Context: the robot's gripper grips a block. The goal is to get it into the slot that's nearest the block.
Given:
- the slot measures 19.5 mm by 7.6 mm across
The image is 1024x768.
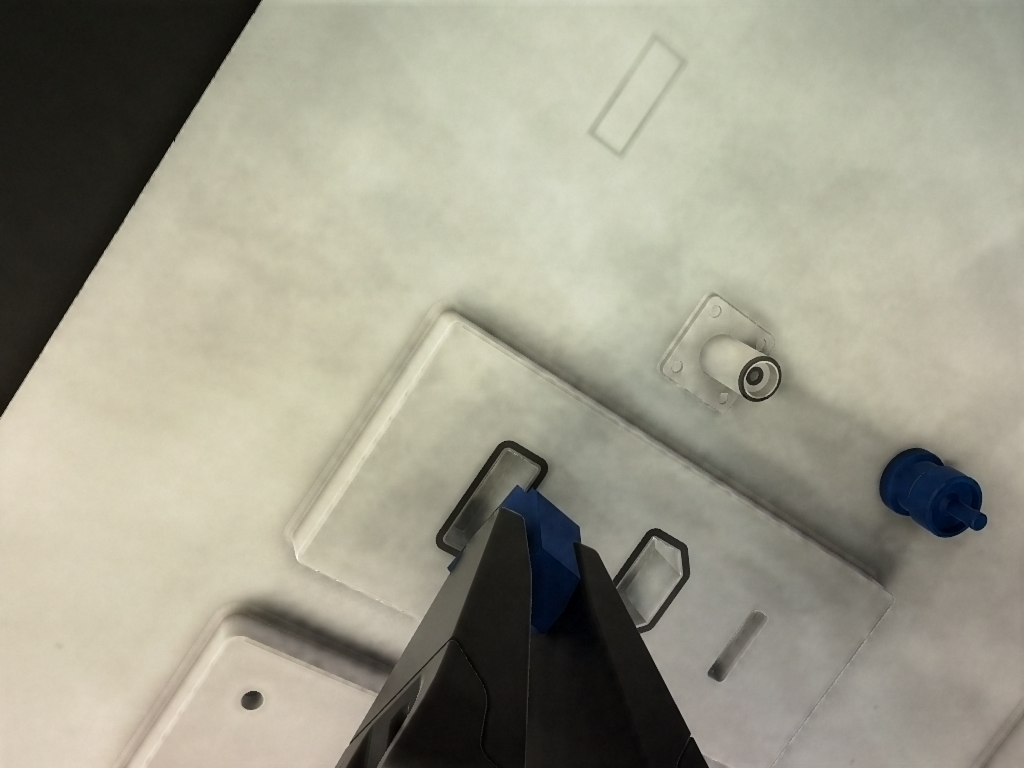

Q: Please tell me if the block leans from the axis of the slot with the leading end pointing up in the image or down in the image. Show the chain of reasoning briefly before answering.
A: Leading end at (496, 537)
20 mm back along its center line: (531, 577)
If it were straight, that would be at (533, 596)
The difference has a component of 18.1 px up in the image
At about 5.95 px/mm, that's 18.1 / 5.95 = 3.0 mm
Its rear end leans asin(3.0 / 20) = 9° that way, so its leading end points down in the image
Answer: down
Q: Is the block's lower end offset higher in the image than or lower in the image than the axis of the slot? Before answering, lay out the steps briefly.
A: Leading end at (496, 537), slot at (492, 504)
Gap along the axis ≈ 9.9 mm
Pushed straight in, it lands at (481, 513)
Its miss has a component of 7.6 px down in the image
Scale that way ≈ 5.17 px/mm
Offset = 7.6 / 5.17 = 1.5 mm
Answer: lower
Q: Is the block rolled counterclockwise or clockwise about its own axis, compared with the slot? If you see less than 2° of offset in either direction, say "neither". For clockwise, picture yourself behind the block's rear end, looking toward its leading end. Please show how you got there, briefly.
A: Across its leading end, its midline runs from (461, 579) to (531, 496)
Matched to the slot, that would run from (467, 583) to (525, 491)
So it's rolled about 9° clockwise
Answer: clockwise
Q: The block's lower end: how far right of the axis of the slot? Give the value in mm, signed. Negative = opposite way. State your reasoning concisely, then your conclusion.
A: Leading end at (496, 537), slot at (492, 504)
Gap along the axis ≈ 9.9 mm
Pushed straight in, it lands at (481, 513)
Its miss has a component of 11.4 px left
Scale that way ≈ 5.52 px/mm
Offset = 11.4 / 5.52 = 2.1 mm
Answer: -2.1
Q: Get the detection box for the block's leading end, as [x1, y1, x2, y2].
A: [446, 484, 545, 590]
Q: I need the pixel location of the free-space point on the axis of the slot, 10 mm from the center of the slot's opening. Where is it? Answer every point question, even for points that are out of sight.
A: (508, 528)
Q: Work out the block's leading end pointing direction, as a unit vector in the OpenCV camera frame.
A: [-0.27, -0.15, 0.95]
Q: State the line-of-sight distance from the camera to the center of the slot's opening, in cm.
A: 18.1 cm
